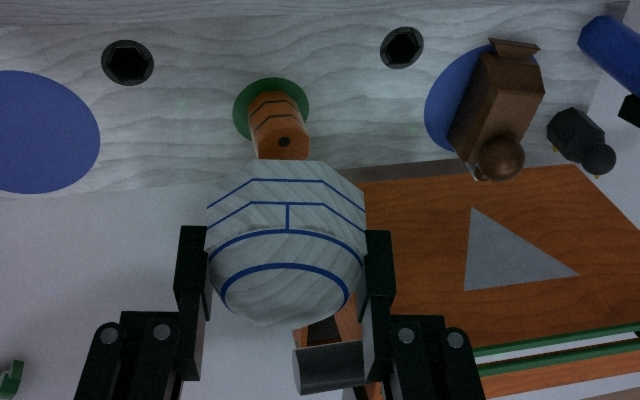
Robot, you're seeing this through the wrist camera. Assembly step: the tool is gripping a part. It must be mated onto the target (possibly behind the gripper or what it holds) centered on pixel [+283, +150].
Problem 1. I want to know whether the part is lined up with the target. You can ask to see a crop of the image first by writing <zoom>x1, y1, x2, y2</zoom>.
<zoom>140, 70, 400, 330</zoom>
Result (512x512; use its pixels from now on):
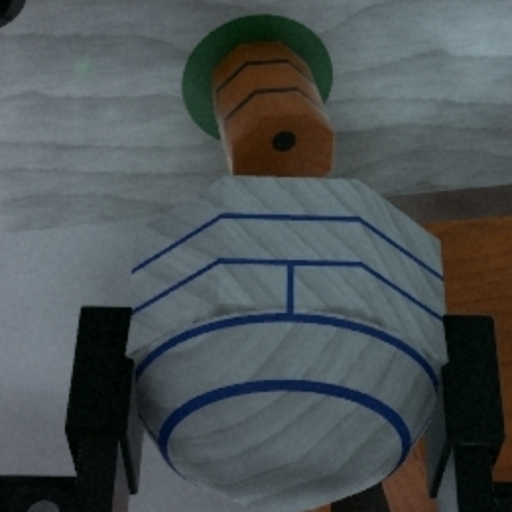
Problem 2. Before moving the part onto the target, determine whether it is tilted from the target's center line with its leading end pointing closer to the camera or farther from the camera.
closer
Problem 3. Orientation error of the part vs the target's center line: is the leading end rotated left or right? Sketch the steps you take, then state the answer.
Leading end at [287, 272]
30 mm back along its center line: [284, 480]
If it were straight, that would be at [337, 444]
The difference has a component of 62.0 px left
At about 8.84 px/mm, that's 62.0 / 8.84 = 7.0 mm
Its rear end leans asin(7.0 / 30) = 13° that way, so its leading end points right
So: right
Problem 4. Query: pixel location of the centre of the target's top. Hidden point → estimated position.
[283, 158]
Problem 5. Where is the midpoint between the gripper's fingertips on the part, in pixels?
[286, 348]
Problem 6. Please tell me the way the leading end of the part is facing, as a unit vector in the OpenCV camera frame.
[-0.02, -0.79, 0.61]
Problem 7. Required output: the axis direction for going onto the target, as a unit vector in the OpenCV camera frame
[-0.23, -0.63, 0.74]
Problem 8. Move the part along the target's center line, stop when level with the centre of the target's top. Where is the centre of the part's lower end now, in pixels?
[258, 172]
